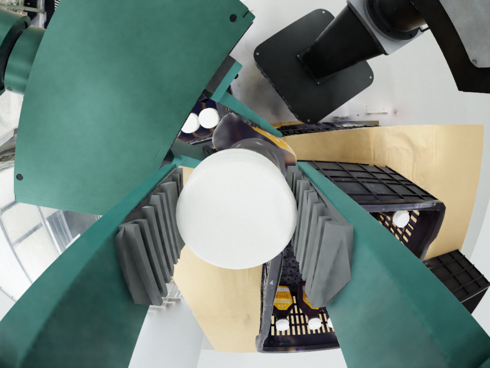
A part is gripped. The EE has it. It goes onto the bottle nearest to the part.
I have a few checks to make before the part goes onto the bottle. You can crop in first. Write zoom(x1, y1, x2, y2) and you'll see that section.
zoom(170, 70, 350, 250)
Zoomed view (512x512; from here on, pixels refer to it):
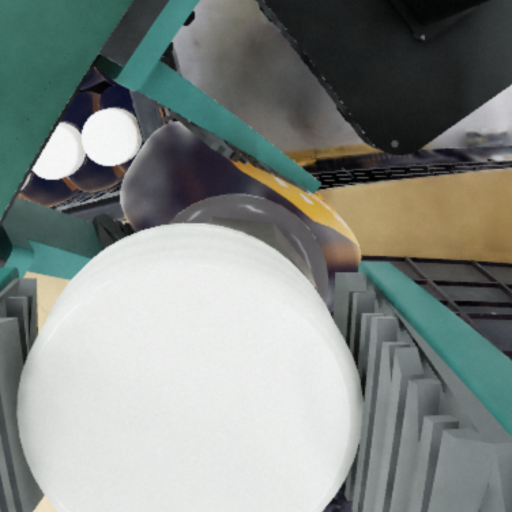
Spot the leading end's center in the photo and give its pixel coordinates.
(189, 364)
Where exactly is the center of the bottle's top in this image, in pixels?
(234, 313)
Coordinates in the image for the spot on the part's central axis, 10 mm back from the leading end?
(190, 398)
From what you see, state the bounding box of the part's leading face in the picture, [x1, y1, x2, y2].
[48, 222, 330, 484]
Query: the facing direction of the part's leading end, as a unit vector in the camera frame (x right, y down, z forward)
[-0.04, -0.32, 0.95]
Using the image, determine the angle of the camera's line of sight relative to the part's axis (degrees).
22.7
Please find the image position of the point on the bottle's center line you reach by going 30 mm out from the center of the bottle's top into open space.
(225, 383)
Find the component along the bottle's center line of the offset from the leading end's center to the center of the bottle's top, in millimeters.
34.8
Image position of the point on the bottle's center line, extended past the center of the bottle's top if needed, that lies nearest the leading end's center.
(223, 399)
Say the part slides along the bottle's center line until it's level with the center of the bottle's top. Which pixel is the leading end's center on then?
(210, 287)
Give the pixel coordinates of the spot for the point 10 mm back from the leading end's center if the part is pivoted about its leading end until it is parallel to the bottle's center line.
(180, 399)
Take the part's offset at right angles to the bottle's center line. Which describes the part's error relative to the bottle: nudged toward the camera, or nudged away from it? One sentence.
It's nudged toward the camera.
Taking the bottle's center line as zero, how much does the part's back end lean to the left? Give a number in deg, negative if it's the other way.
-6.0
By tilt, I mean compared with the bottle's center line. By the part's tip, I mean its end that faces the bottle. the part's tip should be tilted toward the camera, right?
yes
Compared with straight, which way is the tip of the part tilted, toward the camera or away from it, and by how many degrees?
Away from the camera, 2.0°
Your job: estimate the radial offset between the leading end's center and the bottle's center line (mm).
6.5
